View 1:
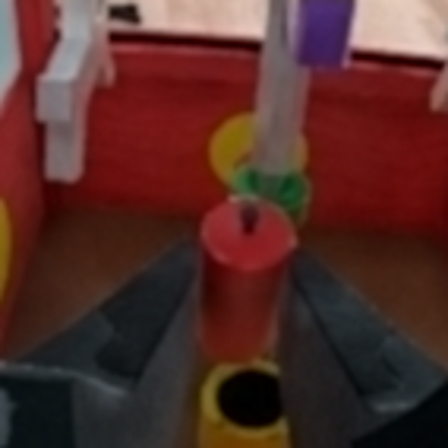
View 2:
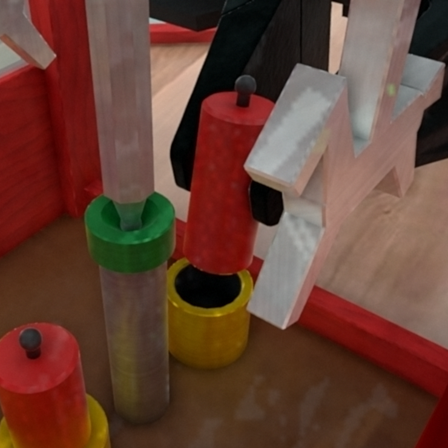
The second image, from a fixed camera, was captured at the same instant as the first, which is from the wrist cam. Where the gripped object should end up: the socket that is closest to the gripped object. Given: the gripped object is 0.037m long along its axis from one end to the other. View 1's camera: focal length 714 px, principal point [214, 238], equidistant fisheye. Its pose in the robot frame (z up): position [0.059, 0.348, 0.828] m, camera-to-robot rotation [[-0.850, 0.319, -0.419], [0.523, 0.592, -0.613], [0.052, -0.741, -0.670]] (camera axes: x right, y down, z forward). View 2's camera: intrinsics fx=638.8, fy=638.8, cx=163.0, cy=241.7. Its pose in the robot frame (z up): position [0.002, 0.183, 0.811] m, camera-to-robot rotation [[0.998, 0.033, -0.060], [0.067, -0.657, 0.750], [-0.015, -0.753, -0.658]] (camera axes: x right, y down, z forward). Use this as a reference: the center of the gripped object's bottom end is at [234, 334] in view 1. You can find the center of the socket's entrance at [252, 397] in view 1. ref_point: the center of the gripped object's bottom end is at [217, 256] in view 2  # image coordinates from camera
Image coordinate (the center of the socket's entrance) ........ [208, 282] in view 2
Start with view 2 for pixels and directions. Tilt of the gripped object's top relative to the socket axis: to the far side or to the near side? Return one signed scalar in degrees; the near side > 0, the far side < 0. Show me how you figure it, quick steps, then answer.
If it were straight, the gripped object would be seen about 48° from end-on
It's seen about 56° from end-on
Its top leans 56 - 48 = 8° to the far side, so its leading end points to the near side
Answer: -8
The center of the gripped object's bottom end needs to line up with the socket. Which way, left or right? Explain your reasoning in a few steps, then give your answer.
Leading end at [217, 256], socket at [208, 282]
Gap along the axis ≈ 13.8 mm
Pushed straight in, it lands at [214, 303]
Its miss has a component of 7.4 px right
Scale that way ≈ 4.57 px/mm
Offset = 7.4 / 4.57 = 1.6 mm
Answer: left
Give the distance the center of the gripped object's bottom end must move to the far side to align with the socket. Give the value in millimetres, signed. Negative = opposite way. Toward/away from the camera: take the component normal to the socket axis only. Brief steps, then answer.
View 2: leading end at [217, 256], socket at [208, 282]
View 1: leading end at [234, 334], socket at [252, 397]
Let g be the gap along the axis, d the offset away from view 2's camera, and s the offset to the right in view 2
s ≈ 1.6 mm
In view 2 it looks 5.4 mm out along the axis: 0.71 g + 0.7 d - 0.01 s = 5.4
In view 1 it looks 11.1 mm out along the axis: 0.58 g - 0.63 d - 0.52 s = 11.1
Solving: g = 13.8 mm, d = -6.2 mm
Answer: 6.2
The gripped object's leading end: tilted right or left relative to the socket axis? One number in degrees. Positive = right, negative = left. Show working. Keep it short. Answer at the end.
Leading end at [217, 256]
30 mm back along its center line: [240, 115]
If it were straight, that would be at [224, 126]
The difference has a component of 16.4 px right
At about 5.8 px/mm, that's 16.4 / 5.8 = 2.8 mm
Its top leans asin(2.8 / 30) = 5° that way, so its leading end points left
Answer: -5
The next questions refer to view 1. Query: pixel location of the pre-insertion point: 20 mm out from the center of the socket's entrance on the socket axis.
[262, 333]
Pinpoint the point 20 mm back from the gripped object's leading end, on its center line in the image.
[242, 274]
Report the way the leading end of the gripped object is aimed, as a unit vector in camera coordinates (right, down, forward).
[-0.04, 0.61, 0.79]
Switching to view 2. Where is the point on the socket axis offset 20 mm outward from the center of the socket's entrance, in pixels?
[211, 212]
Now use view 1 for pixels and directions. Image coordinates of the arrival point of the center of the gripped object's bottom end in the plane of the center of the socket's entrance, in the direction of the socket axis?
[229, 378]
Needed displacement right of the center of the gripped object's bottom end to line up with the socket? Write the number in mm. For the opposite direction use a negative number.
5.1
